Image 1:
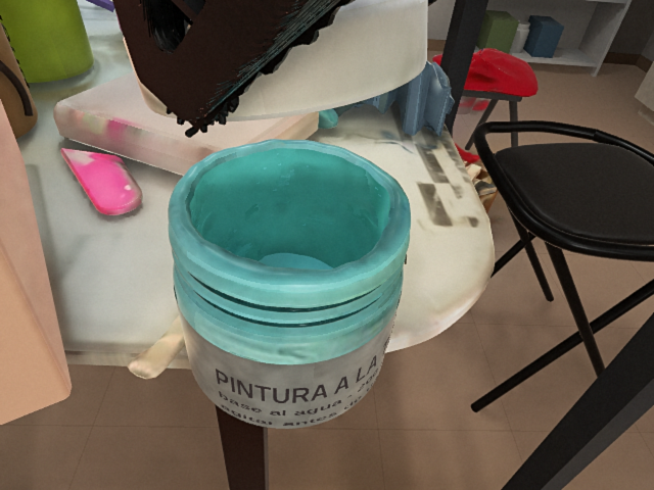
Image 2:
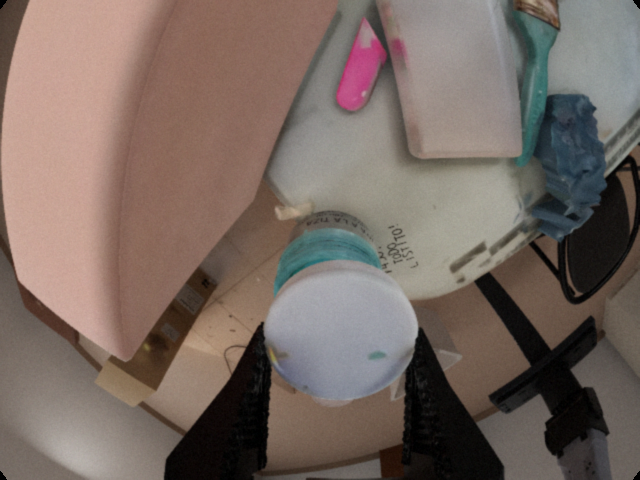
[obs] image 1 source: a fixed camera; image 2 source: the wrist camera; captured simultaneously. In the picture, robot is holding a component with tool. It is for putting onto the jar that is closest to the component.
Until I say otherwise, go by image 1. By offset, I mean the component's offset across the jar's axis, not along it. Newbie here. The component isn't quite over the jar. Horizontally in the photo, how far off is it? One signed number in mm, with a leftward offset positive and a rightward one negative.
+2.9 mm

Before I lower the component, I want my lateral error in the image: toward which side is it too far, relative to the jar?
The left.

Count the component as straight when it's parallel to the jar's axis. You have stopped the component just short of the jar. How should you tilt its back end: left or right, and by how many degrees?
Right, 11°

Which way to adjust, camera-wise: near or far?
Near.

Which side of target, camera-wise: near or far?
Far.

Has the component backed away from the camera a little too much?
Yes

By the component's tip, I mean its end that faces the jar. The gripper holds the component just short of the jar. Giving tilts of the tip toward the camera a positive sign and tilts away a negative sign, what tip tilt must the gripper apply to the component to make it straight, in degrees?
-8°

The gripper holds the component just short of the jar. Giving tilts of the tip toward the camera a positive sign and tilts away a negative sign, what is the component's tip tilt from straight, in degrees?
+8°

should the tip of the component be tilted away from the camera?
yes
